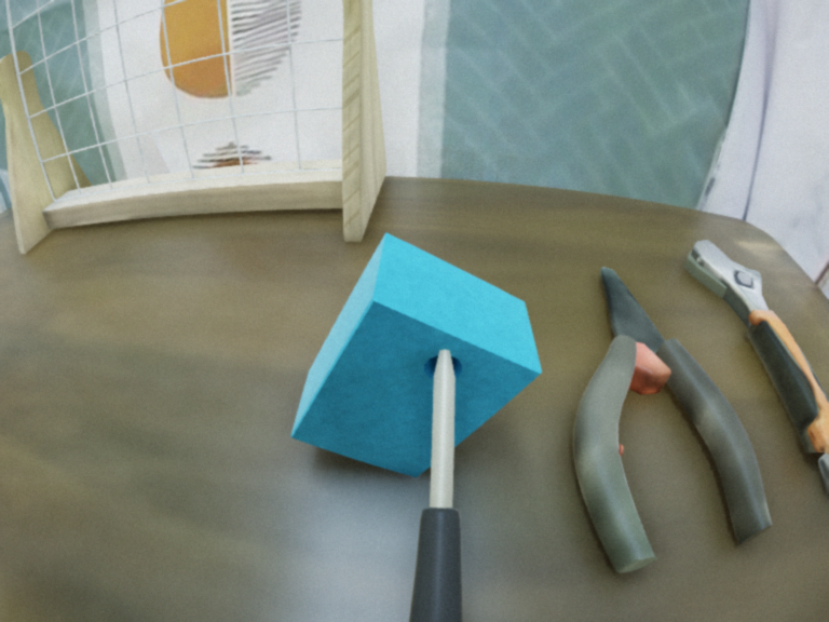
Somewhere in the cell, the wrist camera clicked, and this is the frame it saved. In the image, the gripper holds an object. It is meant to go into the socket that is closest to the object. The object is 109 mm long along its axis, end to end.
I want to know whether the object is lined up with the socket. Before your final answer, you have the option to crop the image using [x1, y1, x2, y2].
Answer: [340, 250, 580, 490]
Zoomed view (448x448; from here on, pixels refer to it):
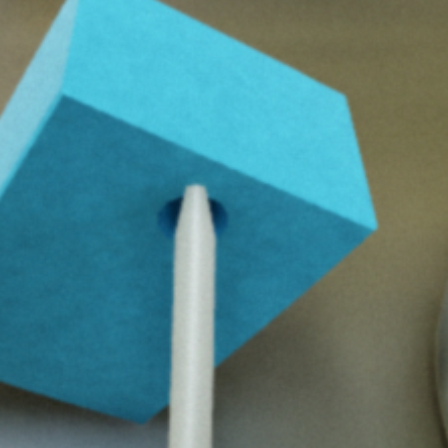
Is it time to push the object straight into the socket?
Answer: No. Swing the object's tail end 26° toward the camera, pivoting on its leading end. Move the object 6.6 mm away from the camera. Then guide it straight in.
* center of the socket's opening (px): (192, 220)
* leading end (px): (195, 188)
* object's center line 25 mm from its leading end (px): (191, 399)
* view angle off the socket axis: 48°
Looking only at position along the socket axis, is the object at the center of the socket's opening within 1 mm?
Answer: yes
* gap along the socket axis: 0.7 mm
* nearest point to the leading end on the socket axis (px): (192, 224)
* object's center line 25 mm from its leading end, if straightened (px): (197, 368)
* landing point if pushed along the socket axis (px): (195, 183)
